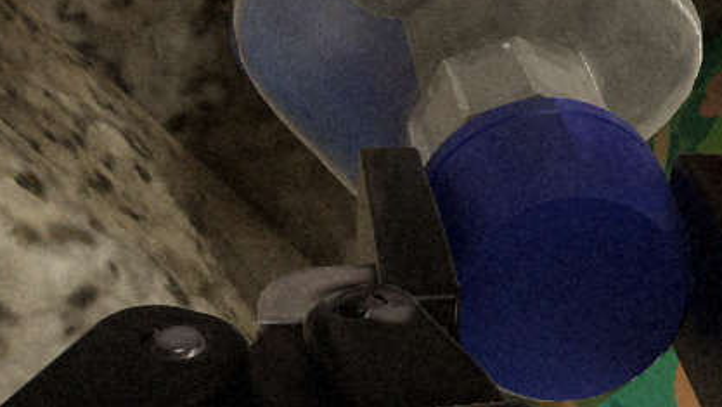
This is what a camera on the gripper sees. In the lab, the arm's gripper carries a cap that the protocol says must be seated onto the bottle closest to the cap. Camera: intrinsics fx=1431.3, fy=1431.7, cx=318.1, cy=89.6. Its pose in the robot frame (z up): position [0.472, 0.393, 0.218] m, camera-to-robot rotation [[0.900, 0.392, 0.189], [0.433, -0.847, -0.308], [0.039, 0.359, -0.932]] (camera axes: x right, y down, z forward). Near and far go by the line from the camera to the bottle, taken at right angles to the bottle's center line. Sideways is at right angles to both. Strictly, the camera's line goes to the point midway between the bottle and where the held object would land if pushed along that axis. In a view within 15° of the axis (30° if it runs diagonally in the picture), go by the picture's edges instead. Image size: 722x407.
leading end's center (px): [536, 215]
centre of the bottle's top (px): [526, 181]
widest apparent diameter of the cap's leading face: 262 px
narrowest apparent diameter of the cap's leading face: 229 px
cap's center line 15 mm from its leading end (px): [560, 273]
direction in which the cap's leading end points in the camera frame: [-0.03, -0.35, 0.94]
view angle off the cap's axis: 28°
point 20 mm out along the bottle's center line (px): [558, 258]
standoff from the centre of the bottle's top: 2.2 mm
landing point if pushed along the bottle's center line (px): [533, 207]

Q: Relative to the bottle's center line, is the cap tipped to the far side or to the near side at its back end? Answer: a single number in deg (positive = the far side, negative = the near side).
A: -1

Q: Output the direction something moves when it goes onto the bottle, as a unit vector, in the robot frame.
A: [0.00, 0.00, -1.00]

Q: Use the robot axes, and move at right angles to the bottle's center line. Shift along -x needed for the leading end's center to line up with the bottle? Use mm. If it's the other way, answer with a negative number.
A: 2.5

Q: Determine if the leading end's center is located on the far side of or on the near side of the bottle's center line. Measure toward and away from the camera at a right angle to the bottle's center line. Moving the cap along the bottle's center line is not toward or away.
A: far side

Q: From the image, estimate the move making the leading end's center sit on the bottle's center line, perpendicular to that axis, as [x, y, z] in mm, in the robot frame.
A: [-2.5, 2.7, 0.0]

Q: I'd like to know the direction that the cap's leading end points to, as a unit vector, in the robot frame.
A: [0.01, -0.01, -1.00]
